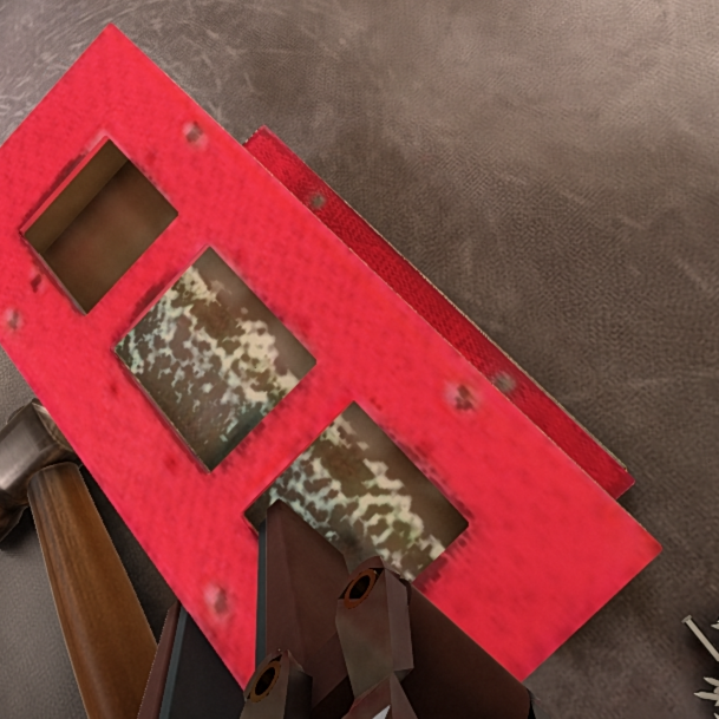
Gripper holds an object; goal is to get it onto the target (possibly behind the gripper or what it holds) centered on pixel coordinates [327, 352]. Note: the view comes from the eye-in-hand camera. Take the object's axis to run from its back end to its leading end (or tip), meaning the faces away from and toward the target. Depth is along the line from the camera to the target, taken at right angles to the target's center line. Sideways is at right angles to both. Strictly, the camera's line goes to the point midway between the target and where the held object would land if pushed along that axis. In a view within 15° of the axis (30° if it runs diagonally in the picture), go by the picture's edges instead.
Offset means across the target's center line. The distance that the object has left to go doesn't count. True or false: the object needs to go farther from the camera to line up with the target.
True

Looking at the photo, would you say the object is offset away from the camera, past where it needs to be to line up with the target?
No

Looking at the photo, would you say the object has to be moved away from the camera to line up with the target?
Yes

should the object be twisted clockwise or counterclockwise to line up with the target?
clockwise

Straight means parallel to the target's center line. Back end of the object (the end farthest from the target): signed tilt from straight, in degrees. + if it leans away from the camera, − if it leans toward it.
-7°

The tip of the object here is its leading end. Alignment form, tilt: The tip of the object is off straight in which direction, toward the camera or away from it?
The tip is off straight by 7° away from the camera.

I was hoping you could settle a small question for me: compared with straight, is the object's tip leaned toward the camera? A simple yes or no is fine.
No

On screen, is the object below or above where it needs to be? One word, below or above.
below

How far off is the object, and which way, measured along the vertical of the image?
14 mm toward the bottom

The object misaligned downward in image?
Yes

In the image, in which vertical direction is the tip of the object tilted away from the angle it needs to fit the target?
Up
